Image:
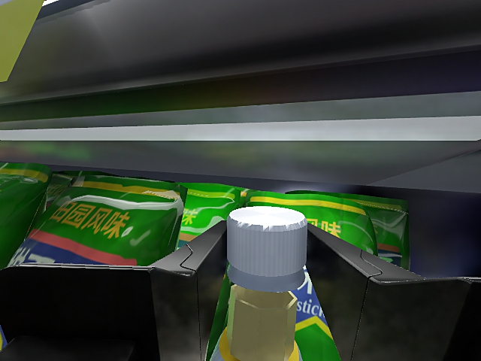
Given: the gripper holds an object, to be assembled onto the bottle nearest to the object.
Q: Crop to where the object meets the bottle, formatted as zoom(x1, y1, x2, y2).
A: zoom(180, 190, 320, 330)
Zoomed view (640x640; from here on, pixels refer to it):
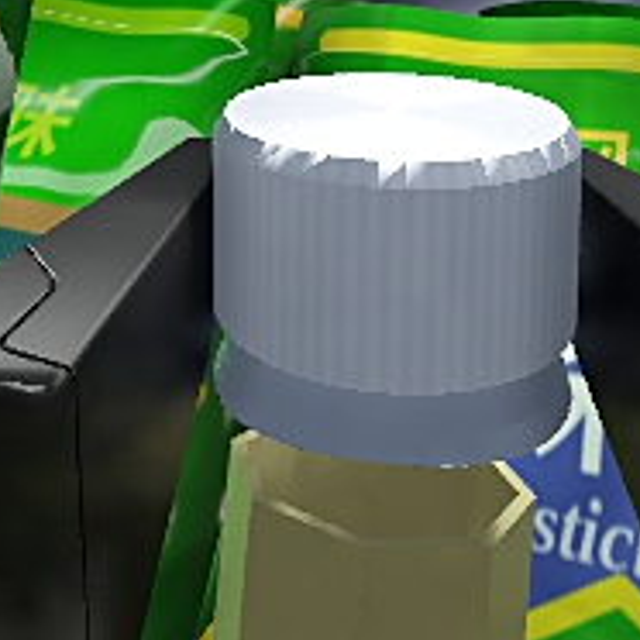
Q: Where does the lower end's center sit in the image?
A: [389, 357]
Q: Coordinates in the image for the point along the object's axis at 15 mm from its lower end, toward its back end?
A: [391, 218]
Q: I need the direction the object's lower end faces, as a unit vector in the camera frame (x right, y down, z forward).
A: [0.00, 1.00, 0.09]
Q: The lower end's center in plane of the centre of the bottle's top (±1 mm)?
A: no
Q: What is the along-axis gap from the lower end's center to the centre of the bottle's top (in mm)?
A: 11
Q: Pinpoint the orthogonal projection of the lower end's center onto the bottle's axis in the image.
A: [387, 358]
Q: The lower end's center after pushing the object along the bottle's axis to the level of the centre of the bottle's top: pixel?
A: [380, 466]
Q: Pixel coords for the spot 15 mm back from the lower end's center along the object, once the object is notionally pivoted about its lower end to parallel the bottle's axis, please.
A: [402, 212]
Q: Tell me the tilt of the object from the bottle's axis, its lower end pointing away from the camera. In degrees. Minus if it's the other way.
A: 9
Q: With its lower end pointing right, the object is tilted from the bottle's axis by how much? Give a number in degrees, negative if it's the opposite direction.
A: 4
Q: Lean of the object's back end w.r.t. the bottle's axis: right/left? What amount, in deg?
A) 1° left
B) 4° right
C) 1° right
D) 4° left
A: D
